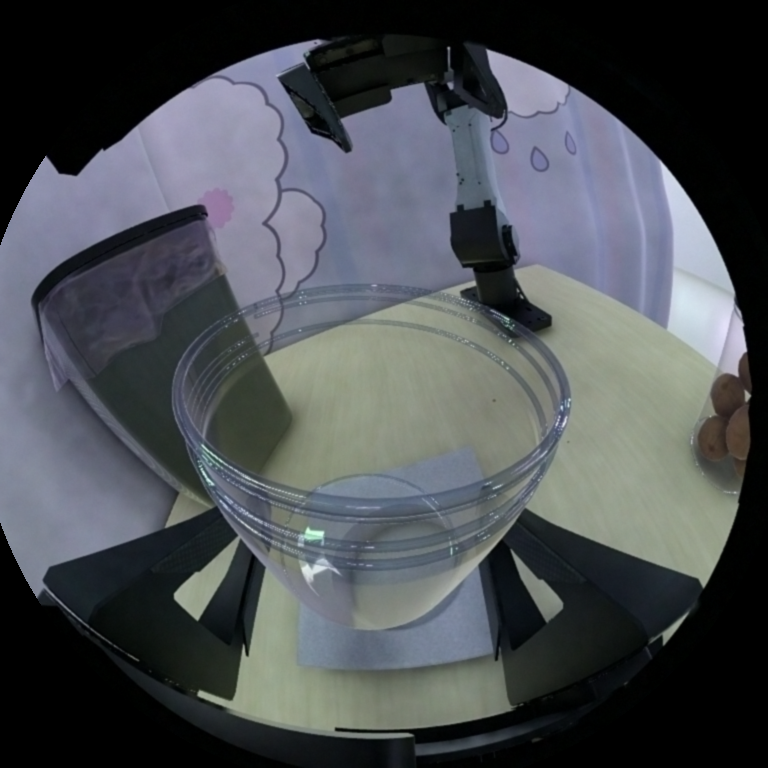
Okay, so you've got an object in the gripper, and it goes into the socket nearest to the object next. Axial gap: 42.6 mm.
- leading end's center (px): (369, 545)
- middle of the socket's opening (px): (395, 563)
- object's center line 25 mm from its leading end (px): (369, 520)
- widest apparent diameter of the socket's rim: 139 px
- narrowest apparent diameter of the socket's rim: 122 px
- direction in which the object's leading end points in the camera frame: [-0.05, 0.83, 0.56]
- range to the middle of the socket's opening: 17.3 cm
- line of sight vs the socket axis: 25 deg
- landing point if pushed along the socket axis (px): (397, 570)
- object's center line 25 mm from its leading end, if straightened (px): (345, 521)

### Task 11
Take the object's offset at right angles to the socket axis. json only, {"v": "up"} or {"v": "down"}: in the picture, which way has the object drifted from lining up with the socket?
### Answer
{"v": "down"}

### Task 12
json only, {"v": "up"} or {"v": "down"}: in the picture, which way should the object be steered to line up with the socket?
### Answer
{"v": "up"}

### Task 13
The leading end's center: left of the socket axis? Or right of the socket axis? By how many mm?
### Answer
1.1 mm right

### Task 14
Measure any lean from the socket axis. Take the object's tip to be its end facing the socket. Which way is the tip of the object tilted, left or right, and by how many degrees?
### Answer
Left, 22 degrees

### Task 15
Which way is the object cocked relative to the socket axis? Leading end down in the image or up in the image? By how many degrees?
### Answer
1 deg down
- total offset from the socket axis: 4.9 mm
